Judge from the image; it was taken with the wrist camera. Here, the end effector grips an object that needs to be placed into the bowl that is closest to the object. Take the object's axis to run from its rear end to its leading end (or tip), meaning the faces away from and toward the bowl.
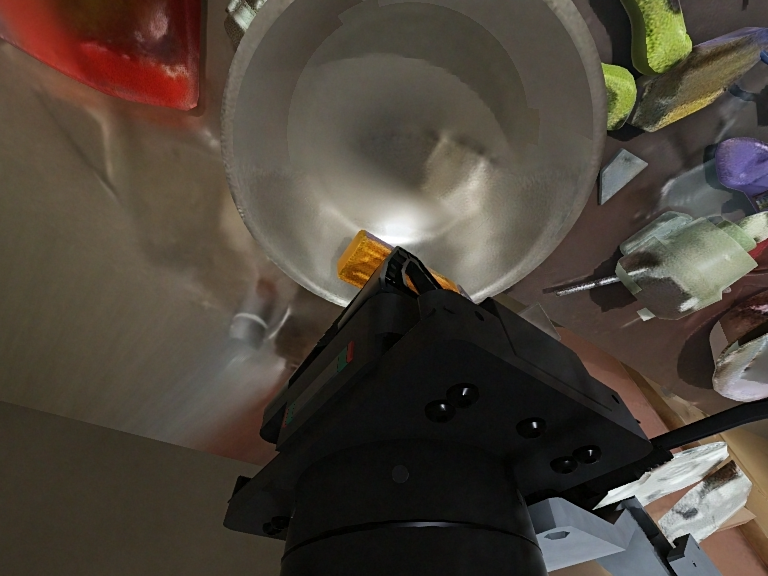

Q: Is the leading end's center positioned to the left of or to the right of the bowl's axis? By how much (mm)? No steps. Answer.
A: 0.0 mm
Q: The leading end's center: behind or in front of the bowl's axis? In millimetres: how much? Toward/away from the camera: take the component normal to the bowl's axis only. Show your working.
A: Leading end at [413, 281], bowl at [407, 192]
Gap along the axis ≈ 12.4 mm
Pushed straight in, it lands at [412, 267]
Its miss has a component of 75.3 px away from the viewer
Scale that way ≈ 1.67 px/mm
Offset = 75.3 / 1.67 = 45.1 mm
So: 45.1 mm behind
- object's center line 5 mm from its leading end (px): [415, 287]
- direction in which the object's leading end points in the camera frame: [-0.14, -0.61, 0.78]
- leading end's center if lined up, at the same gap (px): [408, 203]
